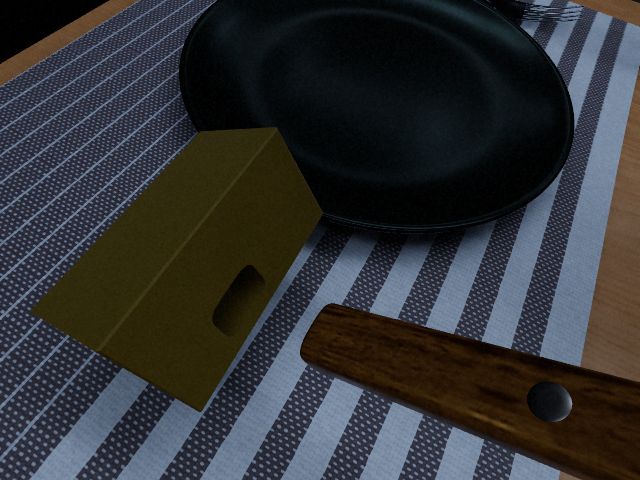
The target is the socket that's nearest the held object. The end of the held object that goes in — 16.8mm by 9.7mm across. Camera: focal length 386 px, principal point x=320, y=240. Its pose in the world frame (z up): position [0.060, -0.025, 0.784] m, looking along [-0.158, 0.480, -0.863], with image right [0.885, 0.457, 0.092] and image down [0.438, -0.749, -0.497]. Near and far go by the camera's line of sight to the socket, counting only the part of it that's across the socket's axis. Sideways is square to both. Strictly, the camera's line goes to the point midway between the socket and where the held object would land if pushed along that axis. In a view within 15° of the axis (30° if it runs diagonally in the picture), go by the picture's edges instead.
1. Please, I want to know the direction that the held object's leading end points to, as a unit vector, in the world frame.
[-0.72, 0.08, -0.69]
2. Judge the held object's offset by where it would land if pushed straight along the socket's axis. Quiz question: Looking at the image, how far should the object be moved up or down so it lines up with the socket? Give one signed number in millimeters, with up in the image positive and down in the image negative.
+2.2 mm
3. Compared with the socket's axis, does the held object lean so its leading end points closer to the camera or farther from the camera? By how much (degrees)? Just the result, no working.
Farther, 14°
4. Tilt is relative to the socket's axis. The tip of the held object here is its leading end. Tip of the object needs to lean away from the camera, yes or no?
No
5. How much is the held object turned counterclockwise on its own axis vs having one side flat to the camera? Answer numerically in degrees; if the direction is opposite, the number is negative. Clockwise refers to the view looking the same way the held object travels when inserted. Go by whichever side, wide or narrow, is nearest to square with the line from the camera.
-17
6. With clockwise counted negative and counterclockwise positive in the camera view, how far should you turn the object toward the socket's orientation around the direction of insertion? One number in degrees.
-2°
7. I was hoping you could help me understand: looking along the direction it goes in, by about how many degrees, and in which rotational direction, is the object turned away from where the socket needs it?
2° counterclockwise
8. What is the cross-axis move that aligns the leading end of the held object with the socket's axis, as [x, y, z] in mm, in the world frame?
[-4.6, -1.0, 7.8]
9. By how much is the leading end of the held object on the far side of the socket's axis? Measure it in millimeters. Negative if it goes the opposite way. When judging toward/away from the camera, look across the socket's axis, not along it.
8.9
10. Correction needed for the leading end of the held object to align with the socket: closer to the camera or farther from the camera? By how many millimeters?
Closer, 8.9 mm
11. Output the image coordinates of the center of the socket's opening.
x=240, y=300
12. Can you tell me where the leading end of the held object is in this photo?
x=316, y=333
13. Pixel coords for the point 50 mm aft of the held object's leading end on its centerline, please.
x=510, y=397
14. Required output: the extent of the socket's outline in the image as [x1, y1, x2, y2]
[212, 265, 264, 336]
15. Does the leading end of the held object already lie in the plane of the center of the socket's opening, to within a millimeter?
No
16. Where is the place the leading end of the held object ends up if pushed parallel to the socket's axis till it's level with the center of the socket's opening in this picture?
x=257, y=314
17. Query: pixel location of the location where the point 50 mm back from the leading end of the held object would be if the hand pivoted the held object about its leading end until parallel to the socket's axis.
x=526, y=402
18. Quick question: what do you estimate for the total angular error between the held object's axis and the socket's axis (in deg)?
14°
